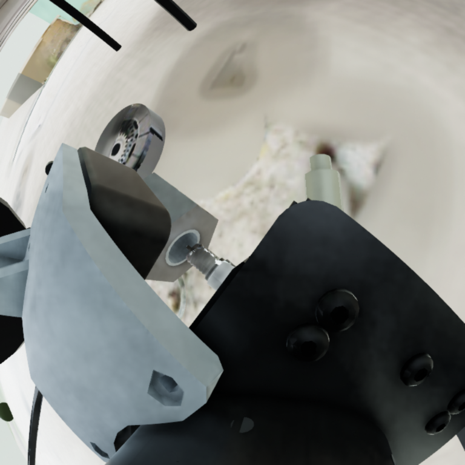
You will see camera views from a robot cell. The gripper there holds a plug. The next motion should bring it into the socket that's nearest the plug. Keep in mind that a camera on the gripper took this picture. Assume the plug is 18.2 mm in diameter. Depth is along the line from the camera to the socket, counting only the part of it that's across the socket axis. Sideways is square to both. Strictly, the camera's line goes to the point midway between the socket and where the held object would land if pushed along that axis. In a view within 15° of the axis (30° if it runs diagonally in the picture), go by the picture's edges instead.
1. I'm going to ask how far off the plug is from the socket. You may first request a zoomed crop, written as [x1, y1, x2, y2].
[140, 190, 250, 300]
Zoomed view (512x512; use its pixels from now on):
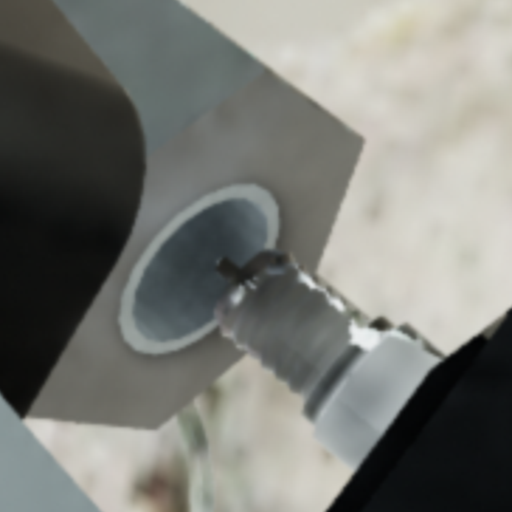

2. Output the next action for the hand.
Swing the plug's tail end 13.7° toward the camera, pivoting on its leading end. Shift the plug 2.3 mm down in the image. Then push it straight in.

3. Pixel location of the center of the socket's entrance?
(202, 272)

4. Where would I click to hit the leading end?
(217, 261)

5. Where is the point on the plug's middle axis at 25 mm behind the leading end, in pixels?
(369, 387)

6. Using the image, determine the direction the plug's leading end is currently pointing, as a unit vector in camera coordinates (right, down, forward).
[-0.78, -0.60, 0.18]

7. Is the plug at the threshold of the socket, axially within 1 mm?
yes

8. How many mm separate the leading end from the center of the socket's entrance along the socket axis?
0.2 mm

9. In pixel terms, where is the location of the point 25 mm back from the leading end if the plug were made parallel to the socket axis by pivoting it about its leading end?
(355, 384)

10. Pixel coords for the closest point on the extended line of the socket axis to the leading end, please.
(203, 272)

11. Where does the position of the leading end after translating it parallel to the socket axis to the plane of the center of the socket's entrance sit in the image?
(216, 260)
